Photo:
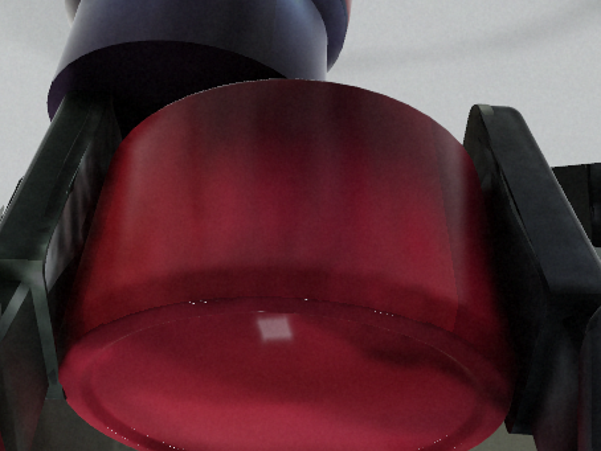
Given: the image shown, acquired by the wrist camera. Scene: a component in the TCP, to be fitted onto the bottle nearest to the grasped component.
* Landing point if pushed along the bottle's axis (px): (293, 140)
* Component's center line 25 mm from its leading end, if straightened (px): (276, 399)
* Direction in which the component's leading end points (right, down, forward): [0.08, -0.69, 0.72]
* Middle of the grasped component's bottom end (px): (288, 208)
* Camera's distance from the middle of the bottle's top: 10.4 cm

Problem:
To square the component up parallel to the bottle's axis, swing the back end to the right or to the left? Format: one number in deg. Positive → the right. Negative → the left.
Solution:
0

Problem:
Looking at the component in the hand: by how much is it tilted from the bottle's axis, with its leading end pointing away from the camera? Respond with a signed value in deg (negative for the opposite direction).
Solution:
8

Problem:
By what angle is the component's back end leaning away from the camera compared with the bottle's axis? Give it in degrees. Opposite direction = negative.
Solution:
-8
